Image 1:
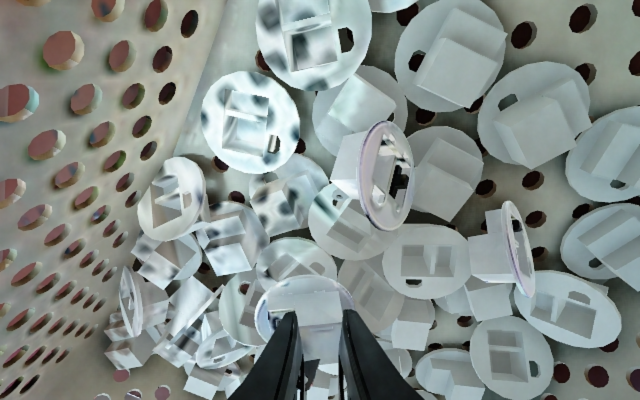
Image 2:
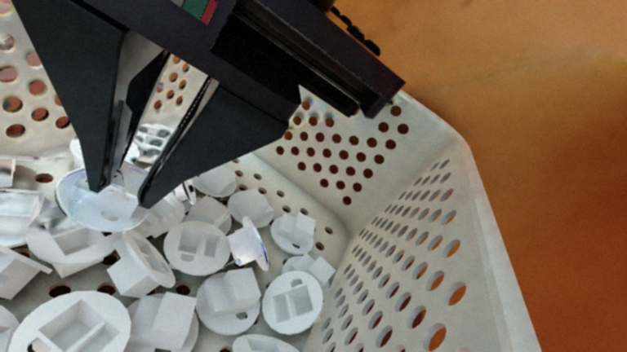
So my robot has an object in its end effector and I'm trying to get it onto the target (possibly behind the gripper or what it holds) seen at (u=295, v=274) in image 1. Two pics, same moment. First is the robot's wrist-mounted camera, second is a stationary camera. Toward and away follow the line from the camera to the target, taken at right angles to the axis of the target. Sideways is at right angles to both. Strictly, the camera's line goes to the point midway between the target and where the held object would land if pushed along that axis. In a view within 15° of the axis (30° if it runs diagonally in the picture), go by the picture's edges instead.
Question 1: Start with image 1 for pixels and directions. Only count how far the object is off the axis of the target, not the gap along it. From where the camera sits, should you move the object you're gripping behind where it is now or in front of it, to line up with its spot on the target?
Behind
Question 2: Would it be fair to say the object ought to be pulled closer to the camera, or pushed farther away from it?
pushed
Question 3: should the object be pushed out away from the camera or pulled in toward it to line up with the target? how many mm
pushed out away from the camera, 2.7 mm
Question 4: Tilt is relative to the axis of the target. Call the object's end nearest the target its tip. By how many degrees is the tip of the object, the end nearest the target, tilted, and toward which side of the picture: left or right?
11° to the left
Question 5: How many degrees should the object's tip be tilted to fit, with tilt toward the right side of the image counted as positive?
11°
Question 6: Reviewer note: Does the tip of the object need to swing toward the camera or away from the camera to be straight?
The tip needs to swing 4° toward the camera.
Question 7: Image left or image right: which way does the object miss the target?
Image right
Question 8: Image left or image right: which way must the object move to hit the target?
Image left
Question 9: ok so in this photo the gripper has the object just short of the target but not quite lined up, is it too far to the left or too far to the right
too far to the right
